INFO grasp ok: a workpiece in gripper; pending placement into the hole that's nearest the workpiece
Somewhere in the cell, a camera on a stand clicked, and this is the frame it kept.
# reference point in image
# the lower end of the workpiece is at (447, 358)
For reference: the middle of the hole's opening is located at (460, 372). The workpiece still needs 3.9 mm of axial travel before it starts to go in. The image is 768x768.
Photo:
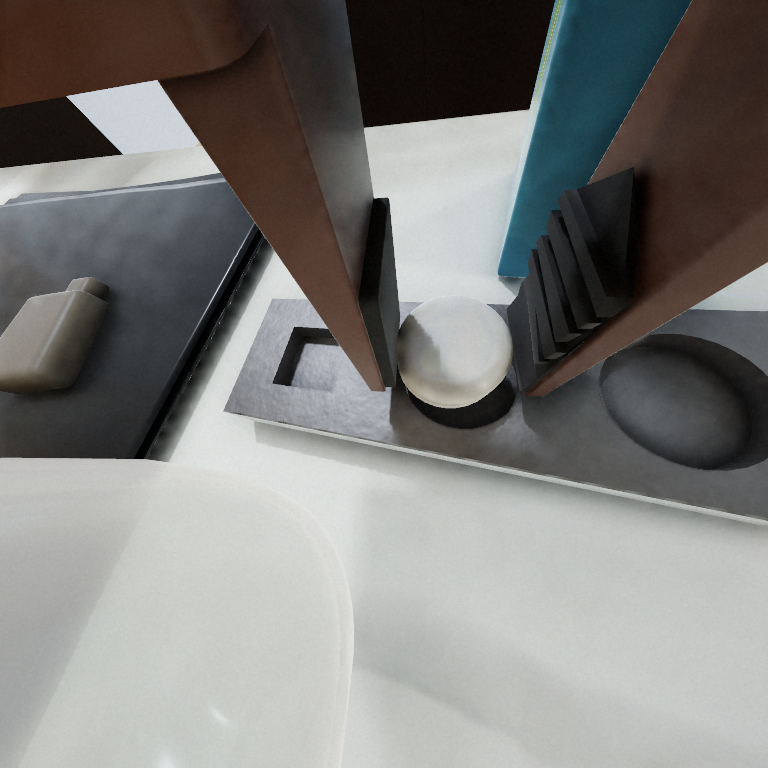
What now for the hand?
Tilt the workpiece's back end 6.4° to the left and 7.2° further from the camera, pivoting on its bottom. Shift the workpiece 4 mm to the right and 3 mm nearer to the camera. Then push it straight in.
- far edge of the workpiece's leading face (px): (452, 313)
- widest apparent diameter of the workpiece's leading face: 103 px
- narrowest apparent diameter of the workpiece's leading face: 95 px
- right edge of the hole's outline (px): (524, 376)
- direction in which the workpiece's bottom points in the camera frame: [0.14, 0.23, 0.96]
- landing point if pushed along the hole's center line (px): (447, 364)
